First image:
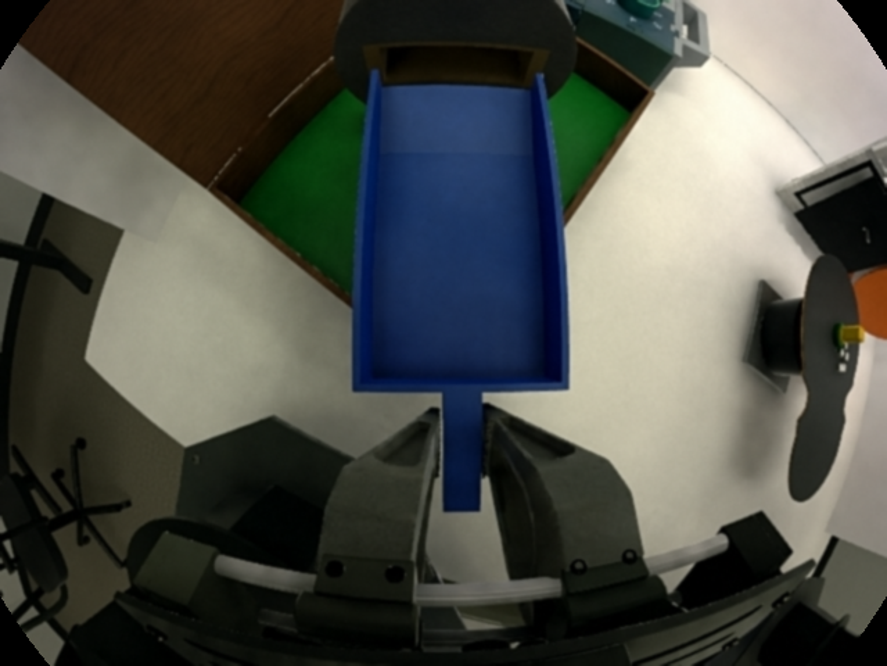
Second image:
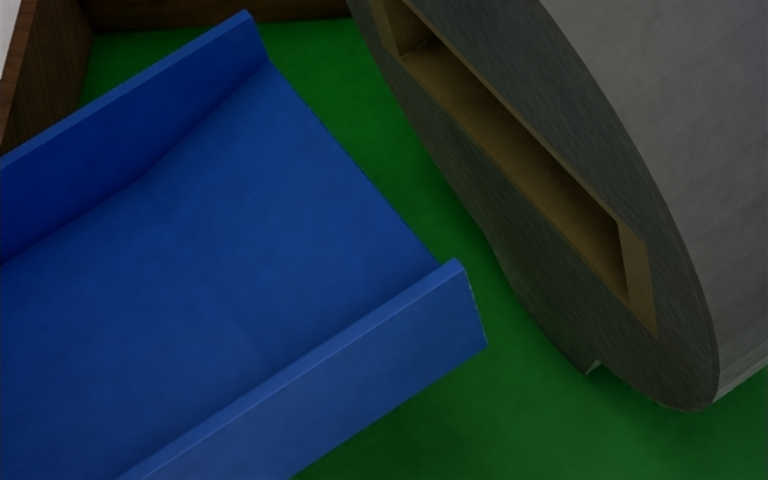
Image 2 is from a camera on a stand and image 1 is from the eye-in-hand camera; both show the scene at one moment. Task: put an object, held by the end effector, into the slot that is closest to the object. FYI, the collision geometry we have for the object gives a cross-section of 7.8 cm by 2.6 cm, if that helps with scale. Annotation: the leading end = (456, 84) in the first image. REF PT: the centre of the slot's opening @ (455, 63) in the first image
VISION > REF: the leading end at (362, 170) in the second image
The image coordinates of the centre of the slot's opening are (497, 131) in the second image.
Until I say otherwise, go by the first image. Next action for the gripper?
Shift the object 12 mm further from the camera. Then push it straight in.
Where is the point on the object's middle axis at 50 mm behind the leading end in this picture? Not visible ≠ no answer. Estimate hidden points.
(458, 170)
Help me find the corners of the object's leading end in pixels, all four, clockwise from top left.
(371, 69), (542, 73), (530, 105), (379, 102)
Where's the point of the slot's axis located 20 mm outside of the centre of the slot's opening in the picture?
(457, 88)
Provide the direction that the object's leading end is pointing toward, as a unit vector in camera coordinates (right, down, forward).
[0.00, -1.00, 0.05]
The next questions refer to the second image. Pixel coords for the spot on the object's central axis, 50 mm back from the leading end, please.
(133, 315)
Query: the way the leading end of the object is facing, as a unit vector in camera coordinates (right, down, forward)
[0.83, -0.54, 0.16]
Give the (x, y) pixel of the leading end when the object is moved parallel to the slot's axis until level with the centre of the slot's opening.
(484, 90)
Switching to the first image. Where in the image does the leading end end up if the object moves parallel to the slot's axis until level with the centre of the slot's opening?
(455, 48)
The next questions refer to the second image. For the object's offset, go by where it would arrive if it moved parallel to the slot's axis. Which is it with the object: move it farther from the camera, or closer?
Move it farther from the camera, 9 mm.
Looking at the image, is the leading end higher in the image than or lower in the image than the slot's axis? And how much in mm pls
Higher, 8 mm
